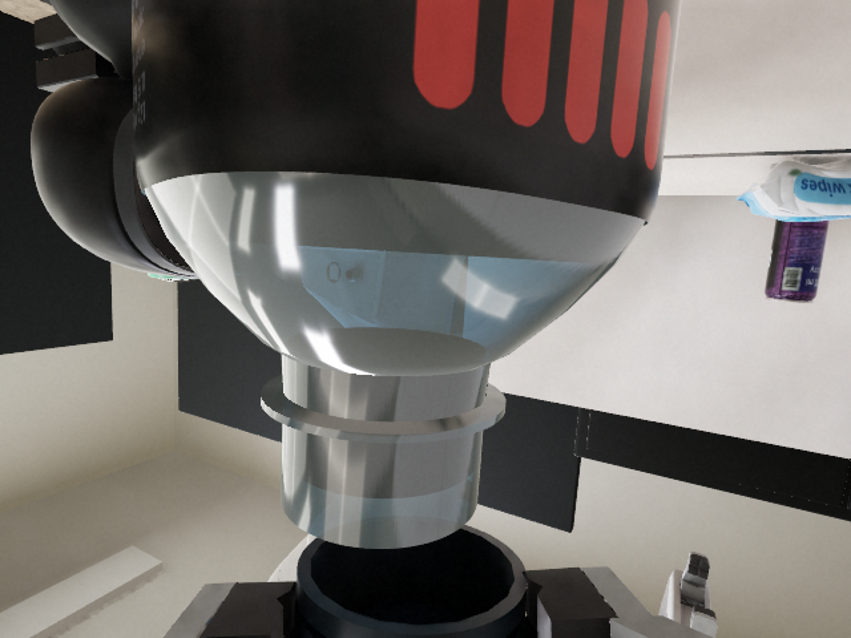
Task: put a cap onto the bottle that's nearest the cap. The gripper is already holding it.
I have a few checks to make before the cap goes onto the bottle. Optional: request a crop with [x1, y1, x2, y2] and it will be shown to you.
[150, 118, 670, 638]
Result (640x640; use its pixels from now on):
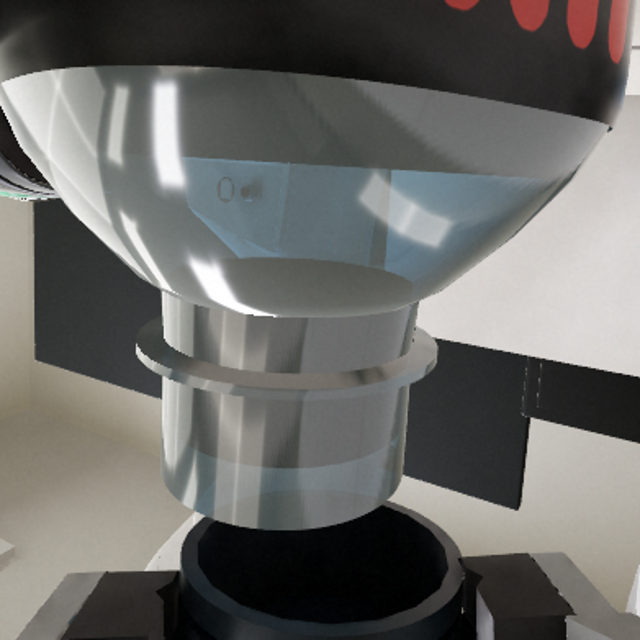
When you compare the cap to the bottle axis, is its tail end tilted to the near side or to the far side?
near side
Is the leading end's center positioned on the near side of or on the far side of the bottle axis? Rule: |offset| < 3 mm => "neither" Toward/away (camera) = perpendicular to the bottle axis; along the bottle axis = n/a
neither
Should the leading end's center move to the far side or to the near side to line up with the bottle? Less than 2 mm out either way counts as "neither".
neither
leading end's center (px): (323, 544)
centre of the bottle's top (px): (284, 457)
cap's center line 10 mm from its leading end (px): (319, 615)
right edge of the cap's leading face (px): (460, 550)
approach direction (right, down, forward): [0.06, -0.99, -0.13]
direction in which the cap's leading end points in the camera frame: [0.06, -1.00, 0.00]
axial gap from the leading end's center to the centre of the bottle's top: 13 mm
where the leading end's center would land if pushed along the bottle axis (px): (328, 459)
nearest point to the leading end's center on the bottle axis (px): (279, 543)
